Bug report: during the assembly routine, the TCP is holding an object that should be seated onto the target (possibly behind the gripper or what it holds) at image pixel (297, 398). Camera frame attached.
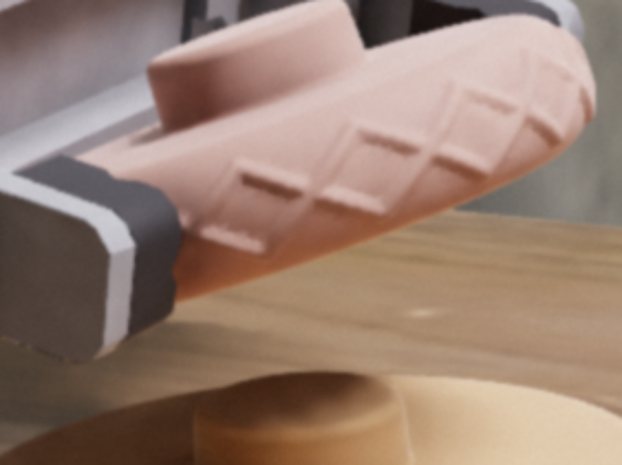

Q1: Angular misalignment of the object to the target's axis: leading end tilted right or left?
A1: right
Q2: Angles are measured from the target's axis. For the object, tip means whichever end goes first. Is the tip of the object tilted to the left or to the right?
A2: The tip is tilted to the right.
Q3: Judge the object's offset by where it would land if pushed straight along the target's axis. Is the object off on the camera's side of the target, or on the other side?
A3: the other side
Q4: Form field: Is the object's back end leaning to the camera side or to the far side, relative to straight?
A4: The back end leans 9° to the far side.
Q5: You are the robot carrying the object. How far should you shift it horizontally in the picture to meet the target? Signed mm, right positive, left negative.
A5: -3 mm
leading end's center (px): (313,231)
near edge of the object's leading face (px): (305,267)
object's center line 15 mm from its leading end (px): (273,115)
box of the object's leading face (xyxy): [42, 134, 585, 331]
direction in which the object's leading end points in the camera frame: [0.33, 0.94, 0.11]
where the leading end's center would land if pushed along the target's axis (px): (324,383)
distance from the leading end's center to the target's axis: 6 mm
